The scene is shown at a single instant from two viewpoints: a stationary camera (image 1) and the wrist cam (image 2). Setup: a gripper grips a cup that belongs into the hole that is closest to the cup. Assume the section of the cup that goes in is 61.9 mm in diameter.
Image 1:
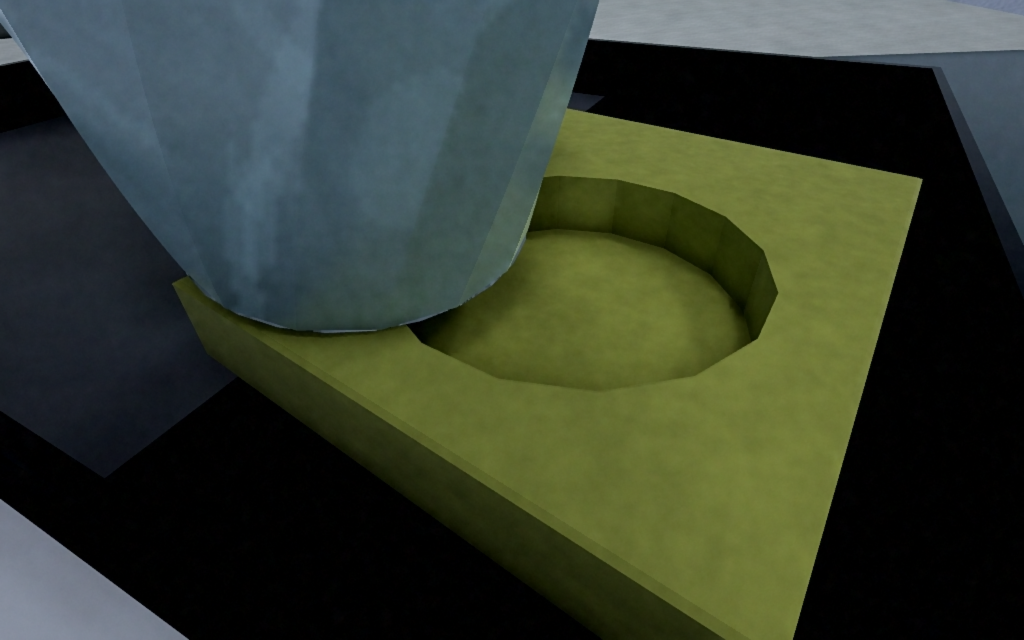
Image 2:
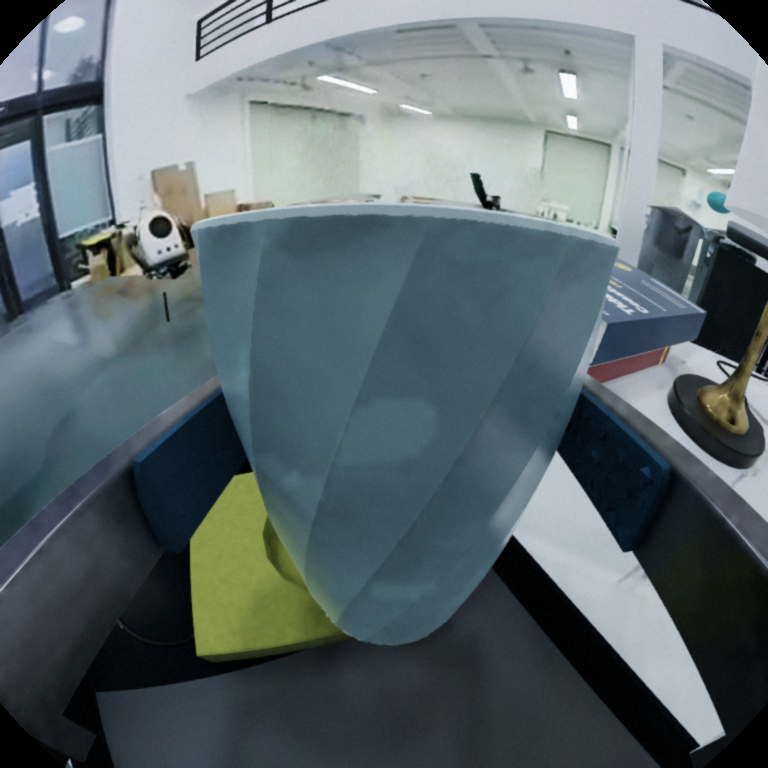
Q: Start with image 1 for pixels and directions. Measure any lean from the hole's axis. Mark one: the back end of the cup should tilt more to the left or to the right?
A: left
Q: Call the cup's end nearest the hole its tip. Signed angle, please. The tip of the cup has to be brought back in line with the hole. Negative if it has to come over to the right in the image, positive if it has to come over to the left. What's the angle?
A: -4.2°
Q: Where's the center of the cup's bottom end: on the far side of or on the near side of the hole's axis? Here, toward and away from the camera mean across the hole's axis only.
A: far side
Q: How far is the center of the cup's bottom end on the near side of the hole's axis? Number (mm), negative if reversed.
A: -11
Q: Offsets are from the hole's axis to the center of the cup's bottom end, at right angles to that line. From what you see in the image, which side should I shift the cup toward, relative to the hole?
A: The right
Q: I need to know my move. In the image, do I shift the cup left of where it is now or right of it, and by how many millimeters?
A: Right of it, 36 mm
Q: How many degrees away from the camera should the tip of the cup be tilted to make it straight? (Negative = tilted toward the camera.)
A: -8.6°
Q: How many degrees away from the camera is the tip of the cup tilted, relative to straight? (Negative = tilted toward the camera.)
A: 8.6°
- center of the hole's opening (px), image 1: (573, 252)
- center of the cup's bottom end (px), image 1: (362, 209)
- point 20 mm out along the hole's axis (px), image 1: (581, 135)
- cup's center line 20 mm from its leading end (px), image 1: (344, 95)
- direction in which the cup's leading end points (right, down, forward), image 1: [-0.08, 0.69, 0.72]
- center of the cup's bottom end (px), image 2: (388, 579)
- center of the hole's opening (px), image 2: (330, 529)
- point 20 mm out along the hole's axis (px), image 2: (325, 505)
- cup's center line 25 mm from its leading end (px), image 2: (390, 544)
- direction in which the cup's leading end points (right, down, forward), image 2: [-0.02, 0.89, 0.45]
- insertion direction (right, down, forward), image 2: [-0.01, 0.80, 0.59]
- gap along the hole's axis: 5 mm
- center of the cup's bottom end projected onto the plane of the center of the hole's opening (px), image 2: (388, 584)
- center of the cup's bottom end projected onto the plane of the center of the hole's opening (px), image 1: (367, 234)
